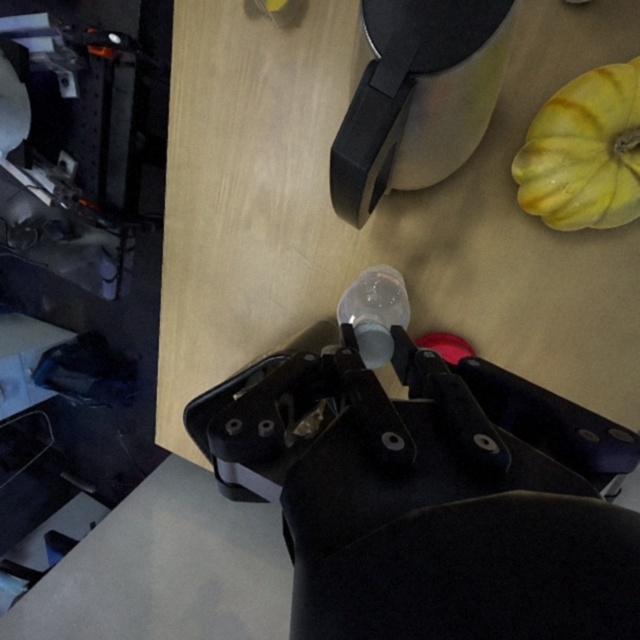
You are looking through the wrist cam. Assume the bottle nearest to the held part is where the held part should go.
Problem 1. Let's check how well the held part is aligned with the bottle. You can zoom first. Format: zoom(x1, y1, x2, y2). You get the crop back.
zoom(320, 280, 420, 380)
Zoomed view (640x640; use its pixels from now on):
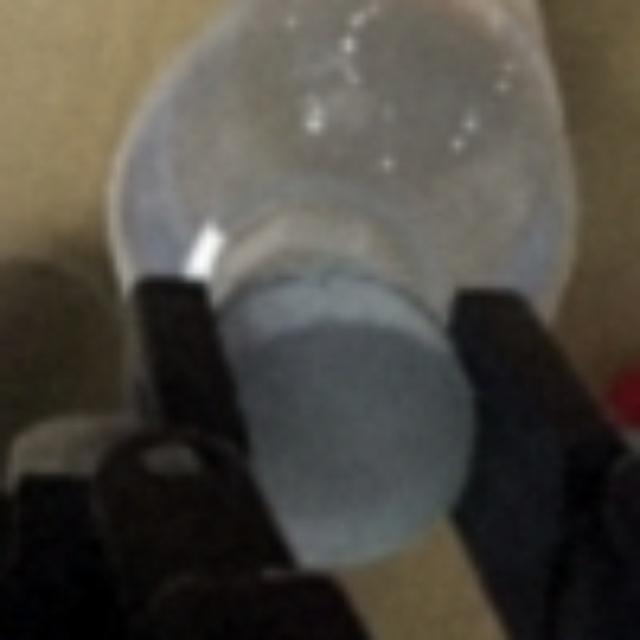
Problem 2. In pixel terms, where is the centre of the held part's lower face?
(315, 390)
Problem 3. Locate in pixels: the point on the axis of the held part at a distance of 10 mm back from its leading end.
(332, 436)
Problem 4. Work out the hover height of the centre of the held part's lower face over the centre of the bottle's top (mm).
20.4
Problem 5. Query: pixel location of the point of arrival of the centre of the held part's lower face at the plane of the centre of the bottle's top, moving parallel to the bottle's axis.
(331, 325)
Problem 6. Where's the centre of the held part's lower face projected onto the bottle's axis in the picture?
(284, 395)
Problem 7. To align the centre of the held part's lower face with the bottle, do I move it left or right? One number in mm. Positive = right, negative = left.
-3.0
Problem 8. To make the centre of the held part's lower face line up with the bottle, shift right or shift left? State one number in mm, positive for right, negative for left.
-3.0
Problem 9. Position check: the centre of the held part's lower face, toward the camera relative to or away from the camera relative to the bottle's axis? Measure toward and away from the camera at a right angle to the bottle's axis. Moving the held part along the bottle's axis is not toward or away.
Toward
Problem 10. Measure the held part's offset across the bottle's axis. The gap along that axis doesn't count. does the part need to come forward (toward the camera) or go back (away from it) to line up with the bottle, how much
back, 1.4 mm
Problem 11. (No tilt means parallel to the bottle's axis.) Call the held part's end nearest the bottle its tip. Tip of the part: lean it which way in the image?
Right
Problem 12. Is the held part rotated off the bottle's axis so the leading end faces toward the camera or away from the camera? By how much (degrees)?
1 degree toward
